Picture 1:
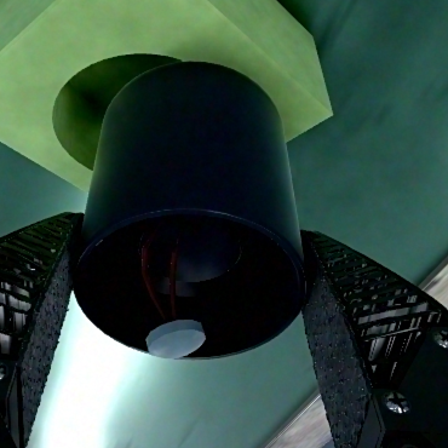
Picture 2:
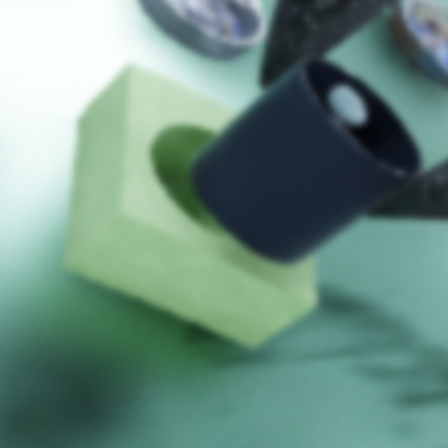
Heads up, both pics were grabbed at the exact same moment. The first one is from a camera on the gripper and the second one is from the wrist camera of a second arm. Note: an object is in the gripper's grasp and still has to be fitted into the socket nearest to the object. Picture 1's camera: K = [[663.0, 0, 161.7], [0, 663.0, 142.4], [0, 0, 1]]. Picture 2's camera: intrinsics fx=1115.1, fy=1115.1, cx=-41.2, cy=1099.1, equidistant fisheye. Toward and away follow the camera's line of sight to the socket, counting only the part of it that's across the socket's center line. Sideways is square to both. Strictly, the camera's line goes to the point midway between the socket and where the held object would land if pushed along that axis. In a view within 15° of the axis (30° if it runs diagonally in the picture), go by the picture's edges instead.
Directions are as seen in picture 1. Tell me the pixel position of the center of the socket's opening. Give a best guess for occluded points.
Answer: [143, 124]
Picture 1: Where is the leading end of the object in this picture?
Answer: [192, 135]
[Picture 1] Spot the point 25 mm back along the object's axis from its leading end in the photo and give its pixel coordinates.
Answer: [191, 183]
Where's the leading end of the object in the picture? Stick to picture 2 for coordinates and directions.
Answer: [248, 208]
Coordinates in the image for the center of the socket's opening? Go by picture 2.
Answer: [217, 182]
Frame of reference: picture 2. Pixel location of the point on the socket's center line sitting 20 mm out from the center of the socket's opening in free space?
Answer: [246, 158]
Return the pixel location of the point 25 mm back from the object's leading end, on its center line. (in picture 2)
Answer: [289, 175]
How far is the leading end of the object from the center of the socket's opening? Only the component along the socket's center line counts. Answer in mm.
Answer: 5.0 mm
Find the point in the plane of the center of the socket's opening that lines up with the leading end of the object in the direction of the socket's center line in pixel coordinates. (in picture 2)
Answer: [241, 214]
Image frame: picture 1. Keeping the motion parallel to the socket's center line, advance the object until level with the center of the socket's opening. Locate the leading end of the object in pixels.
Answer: [191, 125]
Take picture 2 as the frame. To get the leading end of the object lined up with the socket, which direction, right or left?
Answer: left
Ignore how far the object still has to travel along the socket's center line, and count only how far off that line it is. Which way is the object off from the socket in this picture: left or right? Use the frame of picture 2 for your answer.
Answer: right
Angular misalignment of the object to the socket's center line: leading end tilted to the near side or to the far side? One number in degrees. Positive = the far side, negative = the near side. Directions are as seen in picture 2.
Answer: -8.9
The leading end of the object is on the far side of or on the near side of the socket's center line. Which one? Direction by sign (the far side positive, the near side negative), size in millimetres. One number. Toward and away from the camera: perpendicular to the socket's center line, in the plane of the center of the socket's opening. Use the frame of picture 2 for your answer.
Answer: -4.4
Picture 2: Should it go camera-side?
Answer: No.
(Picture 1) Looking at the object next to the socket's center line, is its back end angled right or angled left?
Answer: left
